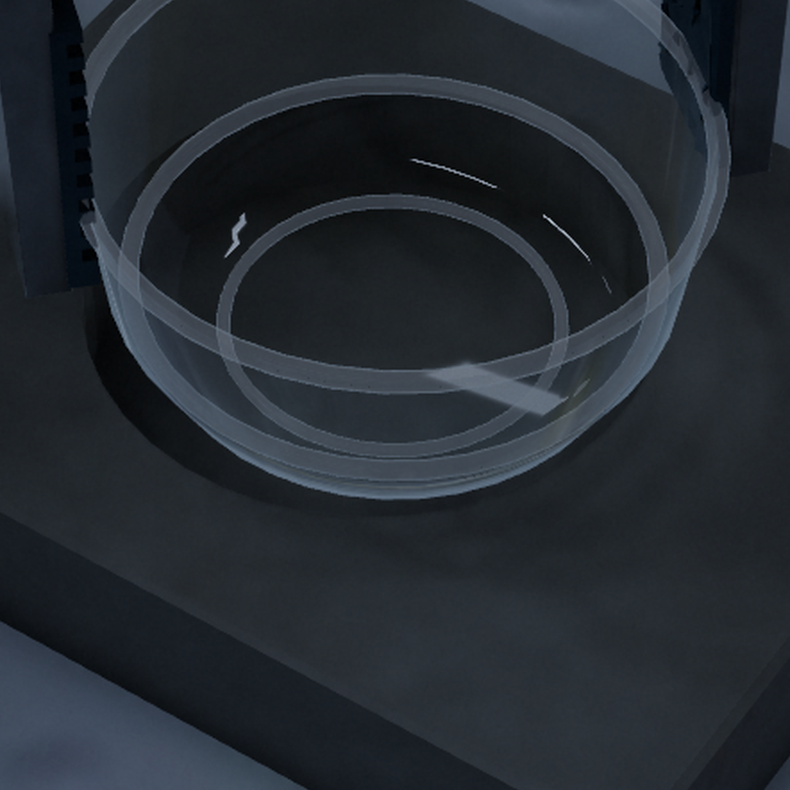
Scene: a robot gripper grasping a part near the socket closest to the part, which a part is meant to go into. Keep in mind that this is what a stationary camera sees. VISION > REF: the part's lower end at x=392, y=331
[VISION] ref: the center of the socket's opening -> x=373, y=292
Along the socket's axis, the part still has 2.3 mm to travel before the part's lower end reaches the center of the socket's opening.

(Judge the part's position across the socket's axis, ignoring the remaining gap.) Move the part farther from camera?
Yes
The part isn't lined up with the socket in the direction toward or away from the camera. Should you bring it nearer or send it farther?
Farther
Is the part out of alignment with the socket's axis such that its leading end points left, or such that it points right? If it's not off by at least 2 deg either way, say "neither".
neither
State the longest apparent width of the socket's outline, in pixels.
582 px
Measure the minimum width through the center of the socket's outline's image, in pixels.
428 px
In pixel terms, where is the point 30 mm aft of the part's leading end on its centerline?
x=396, y=169
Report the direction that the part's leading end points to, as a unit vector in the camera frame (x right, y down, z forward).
[-0.02, 0.65, 0.76]
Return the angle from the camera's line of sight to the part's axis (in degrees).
42.5 deg
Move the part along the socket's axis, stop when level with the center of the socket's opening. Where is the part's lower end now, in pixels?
x=392, y=343
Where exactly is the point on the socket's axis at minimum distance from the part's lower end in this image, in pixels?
x=373, y=280
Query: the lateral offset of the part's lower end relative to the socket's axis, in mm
9.4 mm
